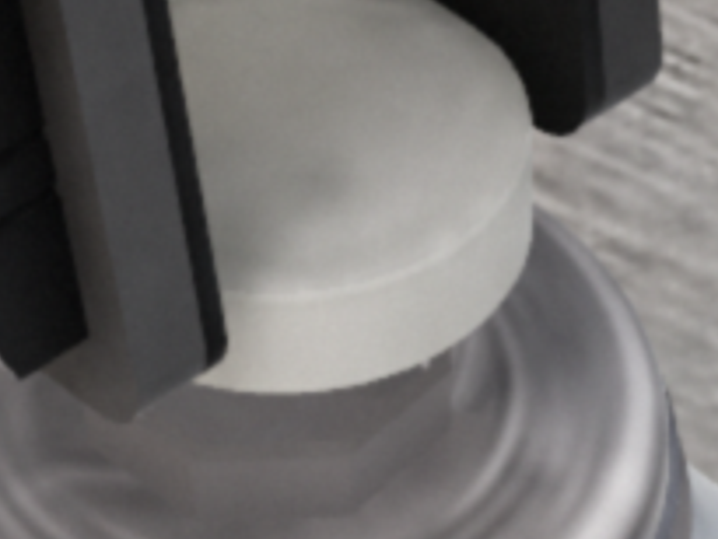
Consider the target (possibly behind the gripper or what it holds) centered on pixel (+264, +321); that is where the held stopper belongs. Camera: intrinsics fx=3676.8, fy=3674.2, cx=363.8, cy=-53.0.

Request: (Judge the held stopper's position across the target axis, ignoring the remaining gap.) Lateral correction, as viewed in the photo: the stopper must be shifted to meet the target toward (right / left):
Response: Left
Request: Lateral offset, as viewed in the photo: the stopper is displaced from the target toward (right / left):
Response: Right
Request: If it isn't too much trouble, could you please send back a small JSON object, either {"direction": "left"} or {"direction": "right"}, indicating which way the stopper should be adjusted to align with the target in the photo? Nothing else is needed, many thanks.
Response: {"direction": "left"}
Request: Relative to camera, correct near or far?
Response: Near
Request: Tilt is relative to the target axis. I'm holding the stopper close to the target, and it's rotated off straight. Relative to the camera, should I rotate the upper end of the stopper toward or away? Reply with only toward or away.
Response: toward
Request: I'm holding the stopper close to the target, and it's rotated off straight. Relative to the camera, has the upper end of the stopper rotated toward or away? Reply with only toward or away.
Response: away
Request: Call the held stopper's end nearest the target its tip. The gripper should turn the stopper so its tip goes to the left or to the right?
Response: So the tip goes to the left.
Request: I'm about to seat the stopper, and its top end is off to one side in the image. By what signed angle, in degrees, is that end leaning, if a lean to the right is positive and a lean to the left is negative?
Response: -2°
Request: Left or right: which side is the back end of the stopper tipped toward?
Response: Left
